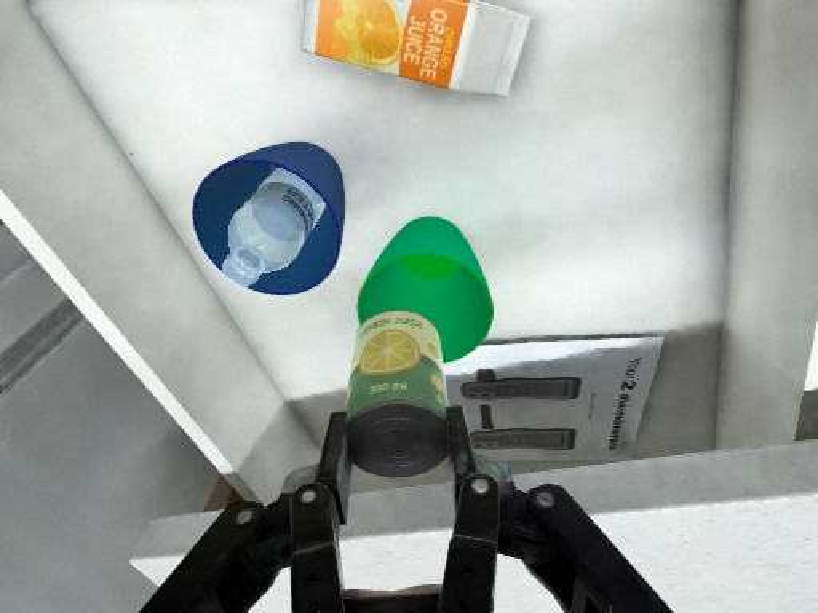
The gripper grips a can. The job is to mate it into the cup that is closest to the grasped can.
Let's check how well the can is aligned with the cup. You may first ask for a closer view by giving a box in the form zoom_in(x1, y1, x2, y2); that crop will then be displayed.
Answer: zoom_in(110, 50, 510, 450)
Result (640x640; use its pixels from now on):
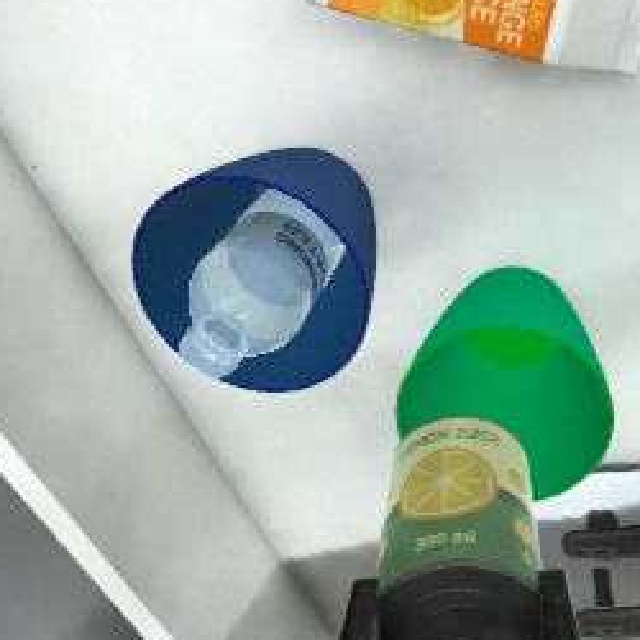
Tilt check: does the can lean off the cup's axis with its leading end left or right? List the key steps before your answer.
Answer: Leading end at (459, 469)
50 mm back along its center line: (459, 591)
If it were straight, that would be at (439, 593)
The difference has a component of 19.9 px right
At about 3.93 px/mm, that's 19.9 / 3.93 = 5.1 mm
Its back end leans asin(5.1 / 50) = 6° that way, so its leading end points left
Answer: left
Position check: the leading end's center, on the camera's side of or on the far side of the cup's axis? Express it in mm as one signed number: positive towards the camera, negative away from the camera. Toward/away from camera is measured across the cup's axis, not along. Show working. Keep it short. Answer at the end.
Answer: Leading end at (459, 469), cup at (503, 423)
Gap along the axis ≈ 37.1 mm
Pushed straight in, it lands at (470, 401)
Its miss has a component of 17.4 px towards the camera
Scale that way ≈ 2.3 px/mm
Offset = 17.4 / 2.3 = 7.6 mm
Answer: +7.6
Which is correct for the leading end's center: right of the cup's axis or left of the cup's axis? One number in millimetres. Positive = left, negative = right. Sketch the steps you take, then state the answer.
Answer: Leading end at (459, 469), cup at (503, 423)
Gap along the axis ≈ 37.1 mm
Pushed straight in, it lands at (470, 401)
Its miss has a component of 35.9 px left
Scale that way ≈ 2.84 px/mm
Offset = 35.9 / 2.84 = 12.6 mm
Answer: +12.6
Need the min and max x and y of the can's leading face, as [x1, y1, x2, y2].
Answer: [391, 413, 527, 519]
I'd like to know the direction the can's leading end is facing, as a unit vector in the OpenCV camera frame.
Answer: [-0.02, -0.56, 0.83]
